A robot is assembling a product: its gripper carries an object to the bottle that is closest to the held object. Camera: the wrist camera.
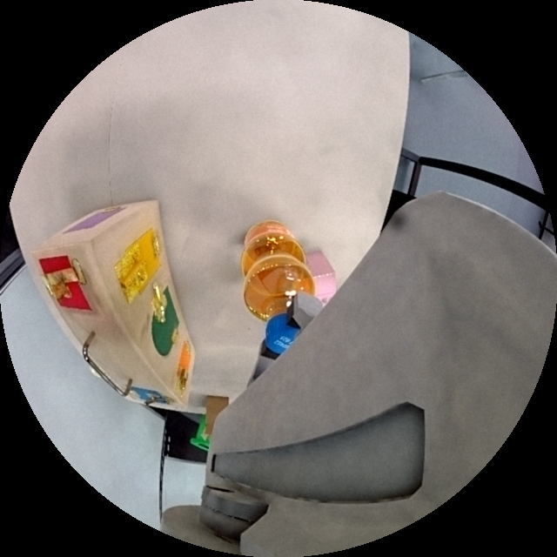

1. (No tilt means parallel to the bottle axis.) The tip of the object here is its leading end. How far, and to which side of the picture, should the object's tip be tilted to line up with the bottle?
6° to the left
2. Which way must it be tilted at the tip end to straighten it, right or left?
left
